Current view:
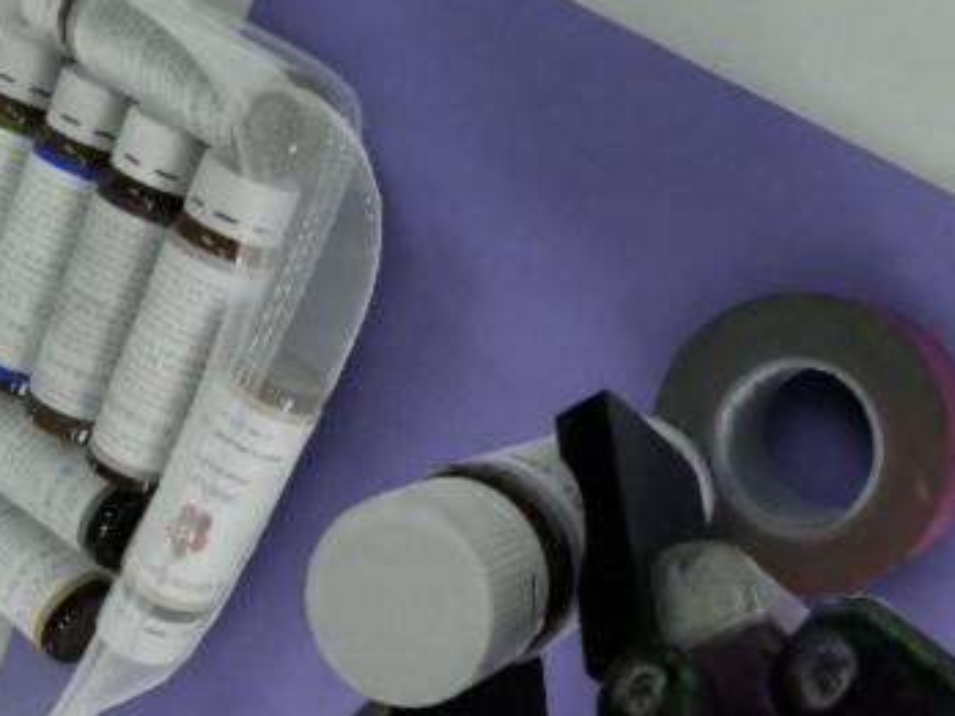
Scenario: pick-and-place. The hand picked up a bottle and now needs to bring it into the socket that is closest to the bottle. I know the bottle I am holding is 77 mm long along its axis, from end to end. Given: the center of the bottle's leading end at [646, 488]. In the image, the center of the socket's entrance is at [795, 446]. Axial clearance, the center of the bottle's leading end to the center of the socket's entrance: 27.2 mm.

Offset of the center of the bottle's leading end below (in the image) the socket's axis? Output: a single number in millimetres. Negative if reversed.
0.2
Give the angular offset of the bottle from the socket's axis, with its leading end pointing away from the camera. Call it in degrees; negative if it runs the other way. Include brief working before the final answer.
If it were straight, the bottle would be seen about 24° from end-on
It's seen about 21° from end-on
Its rear end leans 24 - 21 = 3° closer to the camera, so its leading end points farther from the camera
Answer: 3
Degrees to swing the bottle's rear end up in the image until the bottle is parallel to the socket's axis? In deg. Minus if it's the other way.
3
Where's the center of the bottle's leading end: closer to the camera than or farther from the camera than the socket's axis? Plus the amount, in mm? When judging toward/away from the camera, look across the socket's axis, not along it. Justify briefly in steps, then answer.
Leading end at [646, 488], socket at [795, 446]
Gap along the axis ≈ 27.2 mm
Pushed straight in, it lands at [709, 471]
Its miss has a component of 90.0 px farther from the camera
Scale that way ≈ 5.59 px/mm
Offset = 90.0 / 5.59 = 16.1 mm
Answer: 16.1 mm farther
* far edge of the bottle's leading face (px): [579, 506]
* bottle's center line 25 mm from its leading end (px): [587, 515]
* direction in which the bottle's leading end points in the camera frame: [0.37, -0.11, 0.92]
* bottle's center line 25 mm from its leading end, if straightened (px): [572, 508]
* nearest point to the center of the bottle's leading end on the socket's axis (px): [741, 461]
